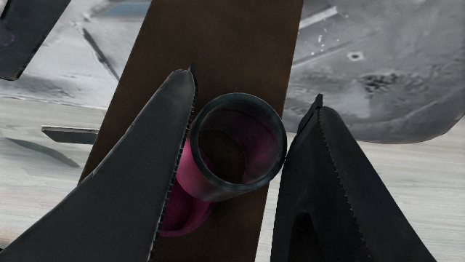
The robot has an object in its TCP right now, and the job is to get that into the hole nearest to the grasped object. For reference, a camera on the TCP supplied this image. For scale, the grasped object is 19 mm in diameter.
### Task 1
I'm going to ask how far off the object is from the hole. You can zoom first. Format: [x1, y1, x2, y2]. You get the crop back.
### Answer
[90, 22, 330, 262]
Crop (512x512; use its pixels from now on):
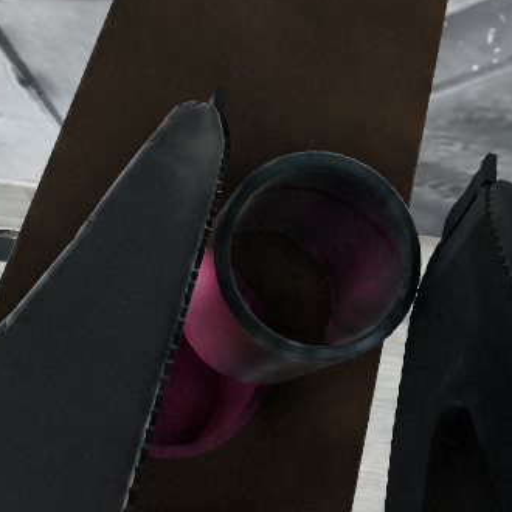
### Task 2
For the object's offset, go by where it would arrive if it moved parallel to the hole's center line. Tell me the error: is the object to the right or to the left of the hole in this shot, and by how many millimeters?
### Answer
To the right, 9 millimeters
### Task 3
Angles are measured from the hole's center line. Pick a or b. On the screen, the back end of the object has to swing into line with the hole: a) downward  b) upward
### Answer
b
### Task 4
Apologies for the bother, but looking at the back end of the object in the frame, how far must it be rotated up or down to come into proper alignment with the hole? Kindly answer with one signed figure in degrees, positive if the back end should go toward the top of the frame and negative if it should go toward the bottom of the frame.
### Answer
+7.8°
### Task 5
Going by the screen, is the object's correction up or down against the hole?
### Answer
The correction is down on the screen.
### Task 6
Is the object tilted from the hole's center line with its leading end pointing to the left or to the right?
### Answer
Right
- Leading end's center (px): (261, 299)
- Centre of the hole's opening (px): (168, 343)
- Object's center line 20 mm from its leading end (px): (309, 263)
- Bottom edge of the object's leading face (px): (256, 384)
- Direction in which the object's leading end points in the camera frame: [-0.27, 0.24, 0.93]
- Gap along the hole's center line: 5 mm
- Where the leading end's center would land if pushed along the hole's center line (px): (246, 311)
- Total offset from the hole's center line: 10 mm
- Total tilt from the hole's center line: 11.2°
